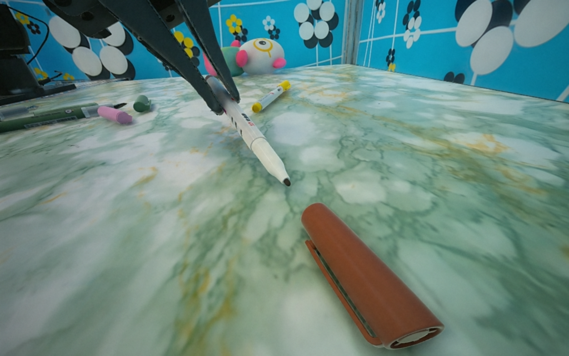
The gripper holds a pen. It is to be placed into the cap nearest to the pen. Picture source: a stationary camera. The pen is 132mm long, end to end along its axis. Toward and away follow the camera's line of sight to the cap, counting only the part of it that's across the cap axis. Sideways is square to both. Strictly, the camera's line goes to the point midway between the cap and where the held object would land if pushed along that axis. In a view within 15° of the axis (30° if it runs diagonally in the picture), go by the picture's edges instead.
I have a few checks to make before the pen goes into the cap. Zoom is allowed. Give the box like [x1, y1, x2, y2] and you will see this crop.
[250, 140, 360, 250]
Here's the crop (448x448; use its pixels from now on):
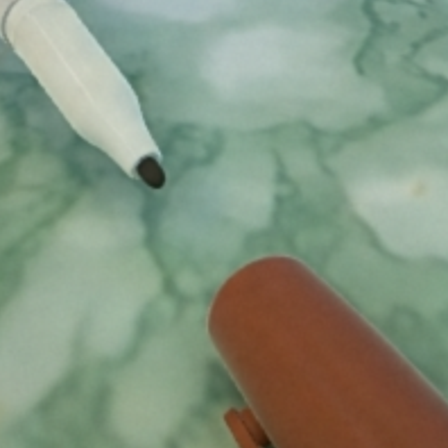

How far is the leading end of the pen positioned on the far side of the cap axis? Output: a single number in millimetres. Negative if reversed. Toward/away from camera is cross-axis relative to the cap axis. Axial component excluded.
-0.4

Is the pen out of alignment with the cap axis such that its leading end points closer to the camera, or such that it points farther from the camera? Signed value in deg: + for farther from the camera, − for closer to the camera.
15

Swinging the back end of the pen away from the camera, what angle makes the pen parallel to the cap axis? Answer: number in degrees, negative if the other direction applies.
15

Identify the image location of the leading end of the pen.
(161, 186)

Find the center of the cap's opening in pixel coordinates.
(260, 305)

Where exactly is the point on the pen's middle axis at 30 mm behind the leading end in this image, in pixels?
(45, 31)

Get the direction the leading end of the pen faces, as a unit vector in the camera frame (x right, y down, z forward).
[0.47, 0.62, -0.62]

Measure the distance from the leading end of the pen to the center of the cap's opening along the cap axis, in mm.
20.8 mm

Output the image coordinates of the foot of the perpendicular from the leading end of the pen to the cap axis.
(164, 187)

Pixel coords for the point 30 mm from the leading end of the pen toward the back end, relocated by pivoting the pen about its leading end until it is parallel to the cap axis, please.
(71, 76)

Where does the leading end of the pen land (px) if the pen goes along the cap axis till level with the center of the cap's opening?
(257, 304)
